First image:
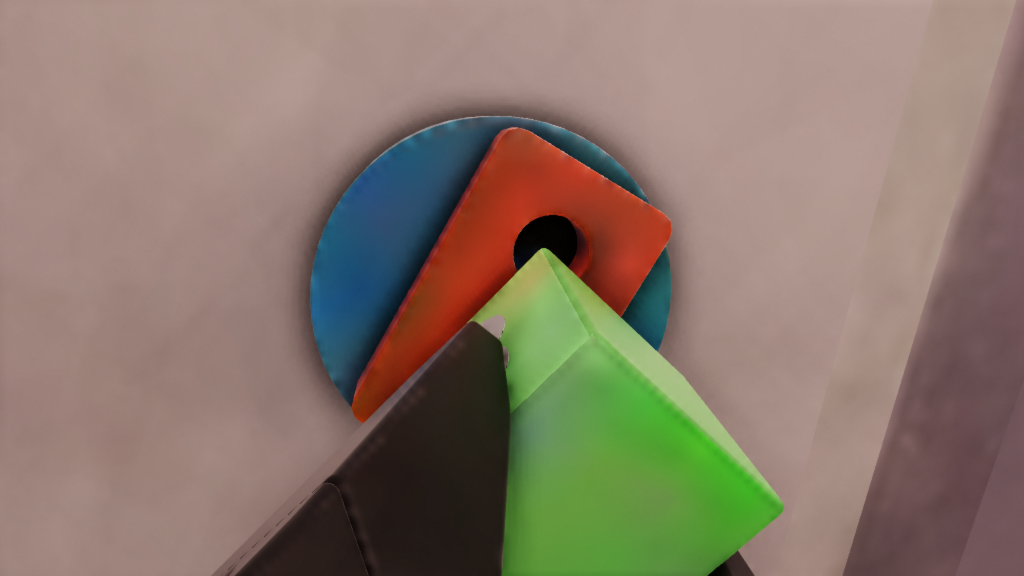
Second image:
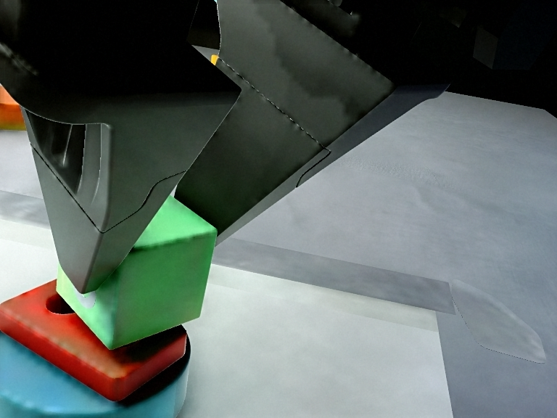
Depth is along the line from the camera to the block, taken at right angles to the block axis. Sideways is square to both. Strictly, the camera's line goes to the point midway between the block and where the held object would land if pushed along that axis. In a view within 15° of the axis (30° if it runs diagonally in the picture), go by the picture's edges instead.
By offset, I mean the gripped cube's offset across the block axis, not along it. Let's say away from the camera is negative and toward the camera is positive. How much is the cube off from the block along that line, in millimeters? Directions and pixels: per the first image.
-8.9 mm
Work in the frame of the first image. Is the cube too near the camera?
No
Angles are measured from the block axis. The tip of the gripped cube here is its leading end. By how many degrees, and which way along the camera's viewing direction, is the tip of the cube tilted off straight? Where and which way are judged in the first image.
2° toward the camera
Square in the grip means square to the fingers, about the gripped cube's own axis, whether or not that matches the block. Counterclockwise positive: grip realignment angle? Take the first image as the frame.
+2°
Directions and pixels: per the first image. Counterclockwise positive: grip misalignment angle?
-2°
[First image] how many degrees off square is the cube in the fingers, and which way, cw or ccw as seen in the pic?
2° cw
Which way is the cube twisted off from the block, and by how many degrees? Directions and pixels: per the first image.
Clockwise, 13°
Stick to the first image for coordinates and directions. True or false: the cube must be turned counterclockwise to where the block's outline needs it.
True
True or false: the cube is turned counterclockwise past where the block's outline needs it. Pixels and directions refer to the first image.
False
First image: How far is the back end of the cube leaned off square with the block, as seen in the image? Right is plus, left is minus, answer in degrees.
-4°
